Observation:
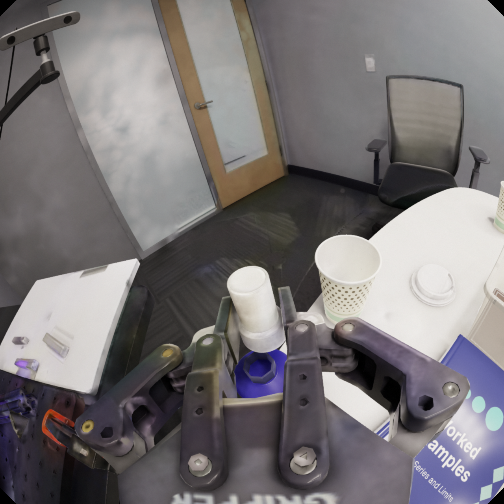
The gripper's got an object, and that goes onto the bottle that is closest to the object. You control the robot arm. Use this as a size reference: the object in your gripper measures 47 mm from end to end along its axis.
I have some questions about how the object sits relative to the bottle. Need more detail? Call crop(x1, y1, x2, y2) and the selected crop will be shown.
crop(200, 270, 350, 420)
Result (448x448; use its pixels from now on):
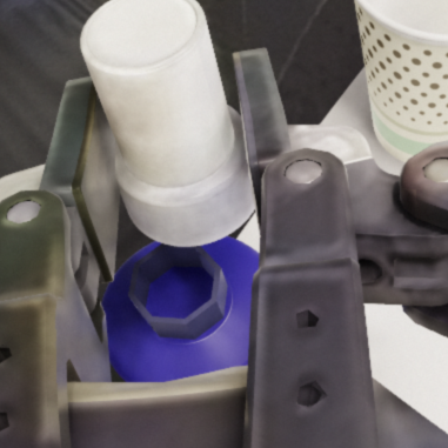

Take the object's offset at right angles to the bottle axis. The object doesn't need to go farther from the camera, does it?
No, it doesn't.

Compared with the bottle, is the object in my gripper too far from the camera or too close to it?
It's too far from the camera.

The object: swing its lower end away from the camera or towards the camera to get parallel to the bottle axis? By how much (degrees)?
Away, 4°

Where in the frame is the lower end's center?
(193,189)

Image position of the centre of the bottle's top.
(174,282)

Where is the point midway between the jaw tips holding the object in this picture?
(174,103)

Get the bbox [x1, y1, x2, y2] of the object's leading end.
[126, 137, 262, 247]

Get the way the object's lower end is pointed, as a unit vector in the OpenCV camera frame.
[0.22, 0.81, 0.55]

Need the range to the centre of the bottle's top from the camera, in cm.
17.7 cm

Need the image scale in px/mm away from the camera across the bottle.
3.6

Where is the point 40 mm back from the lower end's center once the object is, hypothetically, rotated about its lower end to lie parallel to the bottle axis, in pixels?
(150,69)
